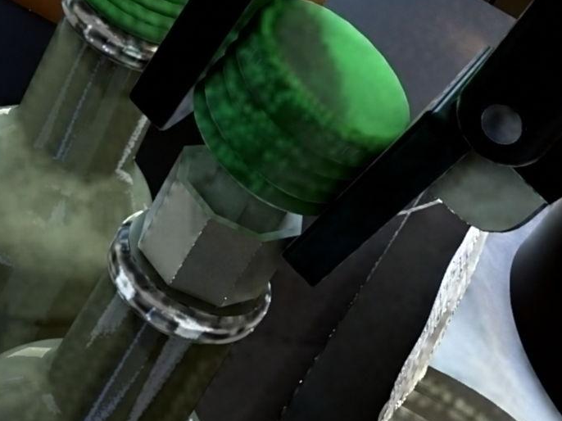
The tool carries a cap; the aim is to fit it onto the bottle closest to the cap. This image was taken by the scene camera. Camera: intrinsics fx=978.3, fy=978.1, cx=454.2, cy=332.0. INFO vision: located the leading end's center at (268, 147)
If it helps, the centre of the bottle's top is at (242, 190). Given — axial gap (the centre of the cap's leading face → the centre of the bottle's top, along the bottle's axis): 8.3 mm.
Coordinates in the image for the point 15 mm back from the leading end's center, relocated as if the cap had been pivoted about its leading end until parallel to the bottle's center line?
(319, 63)
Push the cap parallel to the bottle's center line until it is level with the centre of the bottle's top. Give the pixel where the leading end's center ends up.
(242, 189)
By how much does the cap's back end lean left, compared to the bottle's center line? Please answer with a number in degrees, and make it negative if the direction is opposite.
-9
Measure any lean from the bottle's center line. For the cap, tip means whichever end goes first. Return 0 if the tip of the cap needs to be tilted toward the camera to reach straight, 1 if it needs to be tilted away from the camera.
0
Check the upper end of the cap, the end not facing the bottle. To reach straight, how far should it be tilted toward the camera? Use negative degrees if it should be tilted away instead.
-4°
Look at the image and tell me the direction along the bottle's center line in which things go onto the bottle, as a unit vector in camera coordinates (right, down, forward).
[-0.56, 0.64, 0.53]
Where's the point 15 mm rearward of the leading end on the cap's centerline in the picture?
(332, 78)
